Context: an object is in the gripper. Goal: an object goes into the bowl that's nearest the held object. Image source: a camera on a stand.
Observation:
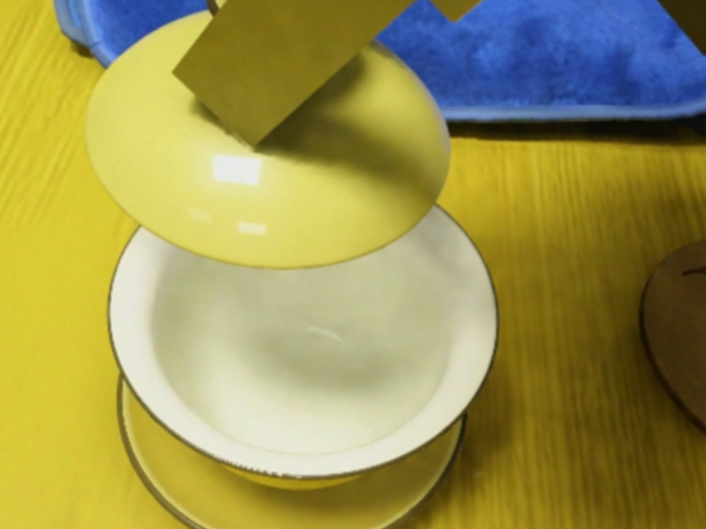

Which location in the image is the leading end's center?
(273, 127)
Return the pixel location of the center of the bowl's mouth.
(308, 291)
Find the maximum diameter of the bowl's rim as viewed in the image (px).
369
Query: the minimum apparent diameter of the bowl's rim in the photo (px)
303
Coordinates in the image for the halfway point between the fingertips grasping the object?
(272, 46)
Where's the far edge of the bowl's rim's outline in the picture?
(312, 162)
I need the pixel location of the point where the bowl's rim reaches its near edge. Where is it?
(302, 468)
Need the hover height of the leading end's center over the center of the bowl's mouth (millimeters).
36.7
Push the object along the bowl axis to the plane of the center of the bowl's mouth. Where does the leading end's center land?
(271, 239)
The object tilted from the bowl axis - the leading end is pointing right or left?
left
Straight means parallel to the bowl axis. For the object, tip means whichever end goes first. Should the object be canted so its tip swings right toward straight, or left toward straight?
Right
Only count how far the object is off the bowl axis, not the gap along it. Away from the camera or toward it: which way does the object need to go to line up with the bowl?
toward
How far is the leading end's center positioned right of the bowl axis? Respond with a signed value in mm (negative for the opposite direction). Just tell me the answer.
-9.7
